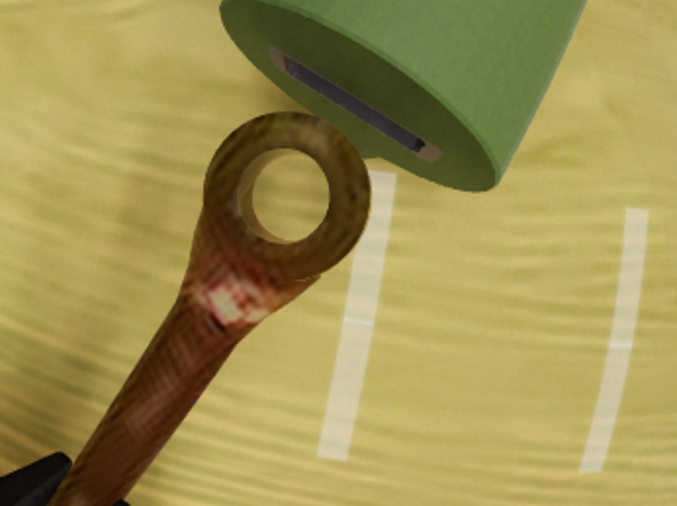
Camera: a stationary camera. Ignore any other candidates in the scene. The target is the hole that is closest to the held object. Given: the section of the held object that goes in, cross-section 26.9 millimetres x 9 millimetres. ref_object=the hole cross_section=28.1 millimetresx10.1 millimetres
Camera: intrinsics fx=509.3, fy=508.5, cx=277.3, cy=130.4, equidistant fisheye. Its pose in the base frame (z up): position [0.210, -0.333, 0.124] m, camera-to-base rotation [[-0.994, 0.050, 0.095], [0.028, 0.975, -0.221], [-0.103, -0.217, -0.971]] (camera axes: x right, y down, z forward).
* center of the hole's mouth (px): (352, 105)
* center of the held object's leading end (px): (332, 126)
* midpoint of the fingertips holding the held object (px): (95, 484)
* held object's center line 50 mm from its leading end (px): (175, 368)
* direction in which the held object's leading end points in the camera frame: [0.53, -0.85, 0.01]
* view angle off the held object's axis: 86 deg
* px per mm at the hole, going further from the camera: 1.4

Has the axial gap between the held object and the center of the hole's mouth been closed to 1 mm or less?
no
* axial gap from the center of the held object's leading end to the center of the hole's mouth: 0.57 cm
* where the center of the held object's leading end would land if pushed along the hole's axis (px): (351, 97)
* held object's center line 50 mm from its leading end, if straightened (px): (160, 374)

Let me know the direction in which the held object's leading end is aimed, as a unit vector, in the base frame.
[-0.57, -0.81, 0.12]

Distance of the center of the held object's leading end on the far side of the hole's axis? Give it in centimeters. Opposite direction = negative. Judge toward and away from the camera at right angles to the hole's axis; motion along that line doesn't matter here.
-0.37

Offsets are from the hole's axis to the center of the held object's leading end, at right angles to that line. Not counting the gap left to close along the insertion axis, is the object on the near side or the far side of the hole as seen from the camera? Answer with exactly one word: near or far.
near

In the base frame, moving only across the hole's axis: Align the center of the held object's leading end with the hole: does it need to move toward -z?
yes

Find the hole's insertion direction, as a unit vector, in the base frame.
[-0.59, -0.81, 0.00]

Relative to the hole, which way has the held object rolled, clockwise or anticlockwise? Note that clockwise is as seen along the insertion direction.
anticlockwise

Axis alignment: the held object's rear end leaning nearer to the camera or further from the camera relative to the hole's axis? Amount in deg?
further, 7 deg

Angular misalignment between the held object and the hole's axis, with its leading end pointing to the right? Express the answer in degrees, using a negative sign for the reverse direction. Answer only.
-2

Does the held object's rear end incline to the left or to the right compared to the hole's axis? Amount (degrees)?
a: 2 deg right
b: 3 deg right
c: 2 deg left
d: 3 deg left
a
